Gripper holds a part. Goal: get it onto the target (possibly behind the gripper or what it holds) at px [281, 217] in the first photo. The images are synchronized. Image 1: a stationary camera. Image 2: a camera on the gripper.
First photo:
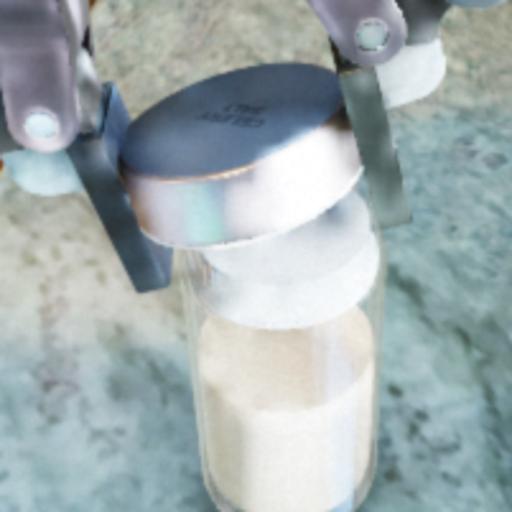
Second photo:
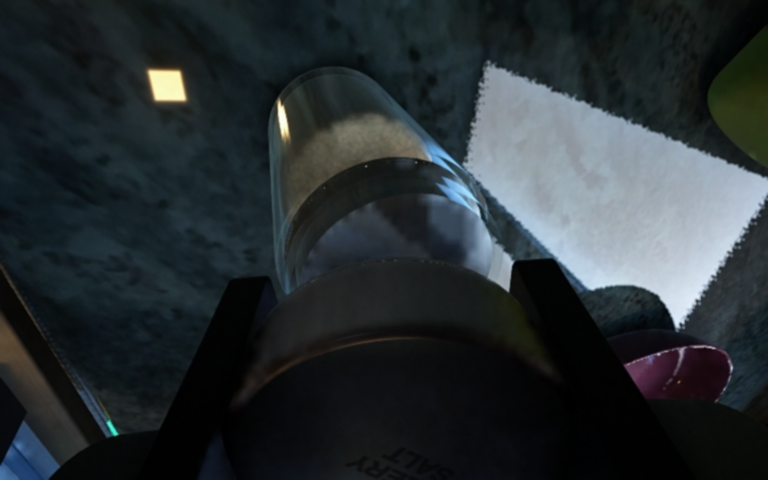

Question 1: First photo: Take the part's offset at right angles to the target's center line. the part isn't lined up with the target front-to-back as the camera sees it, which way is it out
forward, toward the camera
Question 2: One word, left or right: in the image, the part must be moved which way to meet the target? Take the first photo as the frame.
right
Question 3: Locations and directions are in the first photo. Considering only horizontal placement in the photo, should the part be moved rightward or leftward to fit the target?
It should be moved rightward.
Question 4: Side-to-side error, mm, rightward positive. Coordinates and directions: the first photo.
-5.8 mm
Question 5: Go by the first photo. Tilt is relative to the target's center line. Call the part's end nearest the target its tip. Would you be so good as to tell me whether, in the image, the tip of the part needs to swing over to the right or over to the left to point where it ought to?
It needs to swing 12.7° over to the left.
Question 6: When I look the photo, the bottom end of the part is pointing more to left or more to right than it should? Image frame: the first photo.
right
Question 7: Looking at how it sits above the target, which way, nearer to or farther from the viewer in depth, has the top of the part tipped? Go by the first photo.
Away from the viewer
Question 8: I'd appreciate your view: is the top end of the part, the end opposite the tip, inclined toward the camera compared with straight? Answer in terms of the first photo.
No
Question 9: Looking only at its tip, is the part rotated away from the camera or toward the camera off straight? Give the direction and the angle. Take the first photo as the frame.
Toward the camera, 8.5°
